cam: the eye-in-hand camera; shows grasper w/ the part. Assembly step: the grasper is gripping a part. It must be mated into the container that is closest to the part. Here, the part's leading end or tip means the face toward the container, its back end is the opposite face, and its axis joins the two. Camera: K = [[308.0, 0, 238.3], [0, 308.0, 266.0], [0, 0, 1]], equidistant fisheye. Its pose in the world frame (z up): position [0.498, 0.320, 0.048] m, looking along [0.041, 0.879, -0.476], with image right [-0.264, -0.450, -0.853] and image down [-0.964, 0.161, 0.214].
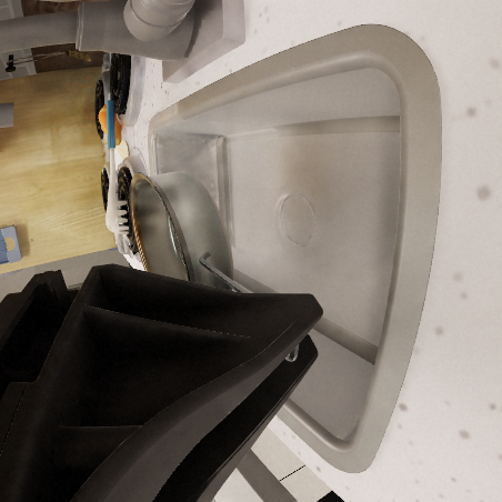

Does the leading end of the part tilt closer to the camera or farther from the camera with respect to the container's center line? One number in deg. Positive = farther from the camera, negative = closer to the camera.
0

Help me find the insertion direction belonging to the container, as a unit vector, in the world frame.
[0.00, 0.00, -1.00]

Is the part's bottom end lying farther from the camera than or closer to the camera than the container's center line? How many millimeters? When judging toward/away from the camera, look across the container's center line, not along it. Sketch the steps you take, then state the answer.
Leading end at [197, 240], container at [213, 237]
Gap along the axis ≈ 7.3 mm
Pushed straight in, it lands at [208, 237]
Its miss has a component of 4.8 px farther from the camera
Scale that way ≈ 0.66 px/mm
Offset = 4.8 / 0.66 = 7.3 mm
Final answer: Farther, 7.3 mm

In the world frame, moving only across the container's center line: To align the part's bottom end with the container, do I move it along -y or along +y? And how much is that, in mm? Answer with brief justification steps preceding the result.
Move down in the image ≈ 0.3 mm, along [-0.99, 0.17, 0.00]
Move farther from the camera ≈ -7.2 mm, along [0.17, 0.99, 0.00]
y: 0.3 × 0.17 + -7.2 × 0.99 = -7.1 mm
Final answer: -y, 7.1 mm

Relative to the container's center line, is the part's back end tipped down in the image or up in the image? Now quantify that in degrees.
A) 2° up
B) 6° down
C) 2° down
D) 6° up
B

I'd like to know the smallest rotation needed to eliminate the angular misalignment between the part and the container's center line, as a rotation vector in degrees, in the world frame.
[1, 6, 0]

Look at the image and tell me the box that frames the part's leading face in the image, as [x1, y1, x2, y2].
[170, 172, 235, 304]

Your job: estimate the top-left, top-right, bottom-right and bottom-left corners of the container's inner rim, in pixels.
[150, 129], [398, 48], [347, 461], [166, 289]

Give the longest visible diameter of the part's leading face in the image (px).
138 px

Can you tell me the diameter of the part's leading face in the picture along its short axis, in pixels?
53 px

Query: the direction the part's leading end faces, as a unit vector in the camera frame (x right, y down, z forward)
[0.83, -0.31, 0.46]

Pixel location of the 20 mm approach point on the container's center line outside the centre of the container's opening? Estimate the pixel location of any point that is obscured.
[183, 243]

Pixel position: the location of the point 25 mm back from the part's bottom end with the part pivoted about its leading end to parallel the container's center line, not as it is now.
[160, 247]
